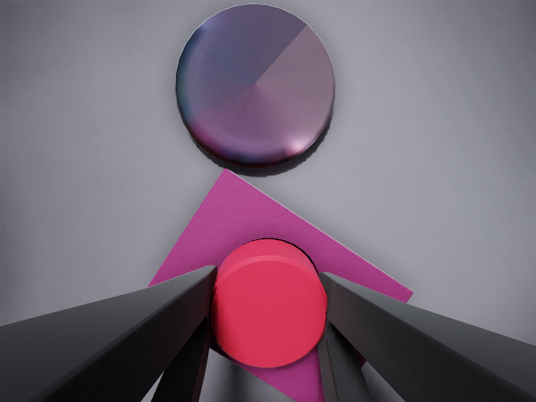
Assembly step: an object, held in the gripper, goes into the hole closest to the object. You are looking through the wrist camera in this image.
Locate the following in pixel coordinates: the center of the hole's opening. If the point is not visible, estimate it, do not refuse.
(268, 290)

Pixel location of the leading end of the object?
(266, 289)

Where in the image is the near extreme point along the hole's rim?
(264, 238)

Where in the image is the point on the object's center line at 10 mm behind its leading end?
(267, 307)

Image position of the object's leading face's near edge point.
(263, 239)

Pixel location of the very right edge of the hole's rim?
(321, 286)

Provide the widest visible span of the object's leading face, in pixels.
104 px

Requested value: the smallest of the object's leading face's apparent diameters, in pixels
97 px

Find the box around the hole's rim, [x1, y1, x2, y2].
[215, 238, 321, 342]

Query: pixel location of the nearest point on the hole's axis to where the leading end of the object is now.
(268, 294)

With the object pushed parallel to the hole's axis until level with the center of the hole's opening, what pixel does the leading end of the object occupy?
(266, 285)

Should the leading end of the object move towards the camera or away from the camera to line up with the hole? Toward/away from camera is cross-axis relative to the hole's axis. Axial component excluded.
away

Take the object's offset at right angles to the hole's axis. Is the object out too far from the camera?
No

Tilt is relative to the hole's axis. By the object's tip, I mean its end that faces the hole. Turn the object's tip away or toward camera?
away
